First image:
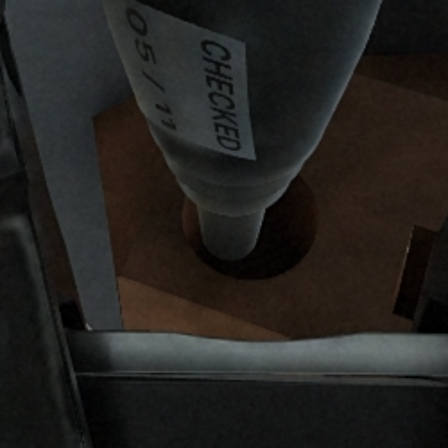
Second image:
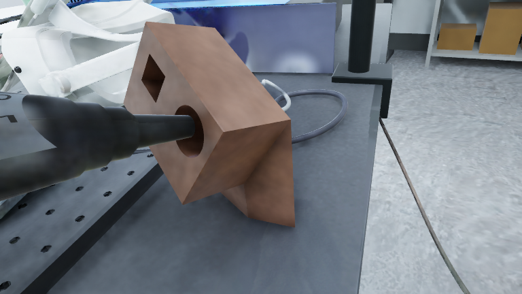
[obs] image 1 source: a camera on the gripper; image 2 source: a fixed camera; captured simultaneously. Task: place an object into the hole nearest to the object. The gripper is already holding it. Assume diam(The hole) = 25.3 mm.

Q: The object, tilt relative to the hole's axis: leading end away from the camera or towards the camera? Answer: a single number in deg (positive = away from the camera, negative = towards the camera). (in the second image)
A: 1

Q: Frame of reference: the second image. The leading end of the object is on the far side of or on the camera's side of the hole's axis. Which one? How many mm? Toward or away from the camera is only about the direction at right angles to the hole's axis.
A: camera's side, 6 mm

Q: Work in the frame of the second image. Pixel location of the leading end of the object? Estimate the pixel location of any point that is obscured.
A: (188, 126)

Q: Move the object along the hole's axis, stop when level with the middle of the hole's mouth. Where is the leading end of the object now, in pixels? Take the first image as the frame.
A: (229, 241)

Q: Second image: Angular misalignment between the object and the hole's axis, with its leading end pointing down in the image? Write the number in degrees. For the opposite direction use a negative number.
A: 3

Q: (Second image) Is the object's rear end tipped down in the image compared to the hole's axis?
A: no

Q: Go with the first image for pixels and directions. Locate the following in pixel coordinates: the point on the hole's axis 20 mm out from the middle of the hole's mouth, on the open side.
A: (252, 161)

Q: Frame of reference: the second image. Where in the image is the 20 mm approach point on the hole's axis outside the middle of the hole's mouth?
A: (148, 138)

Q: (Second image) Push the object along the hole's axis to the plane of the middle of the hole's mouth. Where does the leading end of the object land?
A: (193, 125)

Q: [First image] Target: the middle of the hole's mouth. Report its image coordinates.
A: (250, 215)

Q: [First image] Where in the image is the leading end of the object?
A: (229, 234)

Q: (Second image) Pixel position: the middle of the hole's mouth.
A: (187, 131)

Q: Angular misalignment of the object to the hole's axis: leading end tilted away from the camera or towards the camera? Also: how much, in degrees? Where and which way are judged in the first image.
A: away, 3°

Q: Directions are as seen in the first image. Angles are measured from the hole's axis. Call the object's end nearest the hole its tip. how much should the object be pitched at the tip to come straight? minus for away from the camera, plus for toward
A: +3°
